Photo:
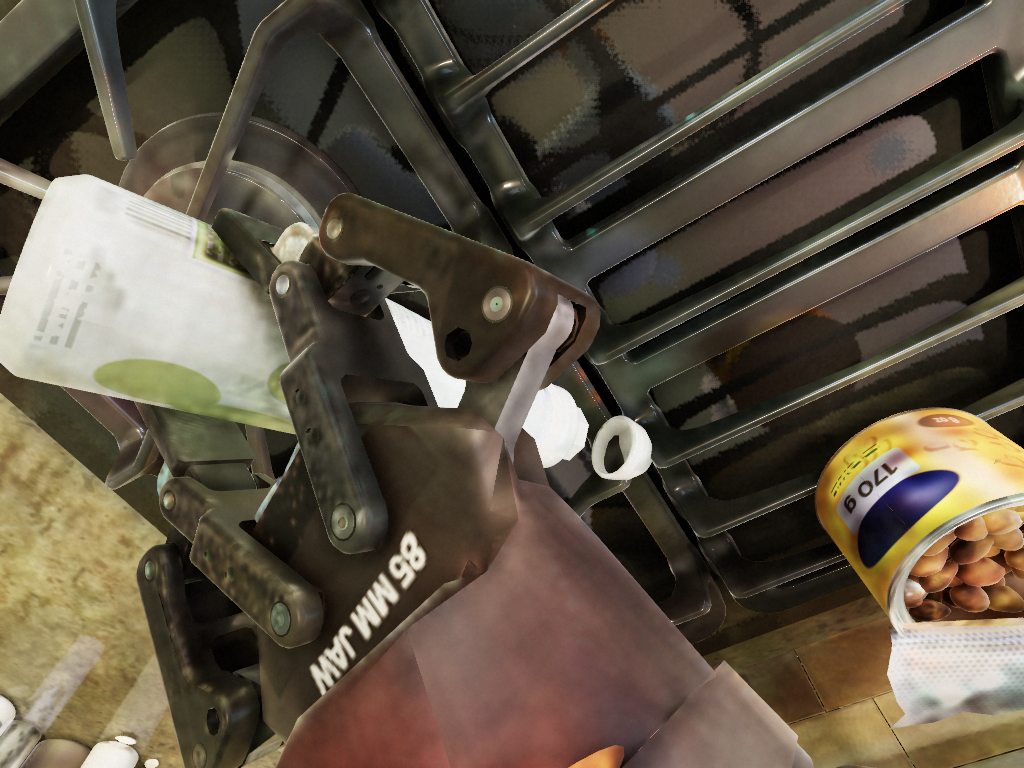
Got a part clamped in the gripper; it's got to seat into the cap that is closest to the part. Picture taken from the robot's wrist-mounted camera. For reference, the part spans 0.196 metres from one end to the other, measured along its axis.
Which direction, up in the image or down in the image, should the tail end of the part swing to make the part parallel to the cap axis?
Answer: up
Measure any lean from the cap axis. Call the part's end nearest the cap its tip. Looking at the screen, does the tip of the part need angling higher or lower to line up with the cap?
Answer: Lower
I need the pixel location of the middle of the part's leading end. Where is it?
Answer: (566, 432)
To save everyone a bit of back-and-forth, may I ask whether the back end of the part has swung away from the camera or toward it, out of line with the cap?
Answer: Toward
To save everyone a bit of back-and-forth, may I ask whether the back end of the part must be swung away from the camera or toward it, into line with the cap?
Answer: Away
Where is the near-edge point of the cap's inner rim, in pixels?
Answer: (629, 452)
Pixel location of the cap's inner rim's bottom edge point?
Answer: (602, 473)
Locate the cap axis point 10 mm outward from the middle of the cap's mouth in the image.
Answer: (596, 440)
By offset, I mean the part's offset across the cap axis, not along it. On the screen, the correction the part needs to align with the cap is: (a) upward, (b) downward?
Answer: (a) upward
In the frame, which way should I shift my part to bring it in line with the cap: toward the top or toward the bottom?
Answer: top
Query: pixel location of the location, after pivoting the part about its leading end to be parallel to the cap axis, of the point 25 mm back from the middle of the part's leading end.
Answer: (522, 416)
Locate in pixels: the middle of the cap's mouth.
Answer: (612, 446)
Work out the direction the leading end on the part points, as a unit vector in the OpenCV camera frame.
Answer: [0.73, 0.26, 0.63]
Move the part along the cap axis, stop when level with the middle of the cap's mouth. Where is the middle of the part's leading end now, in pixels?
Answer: (611, 449)
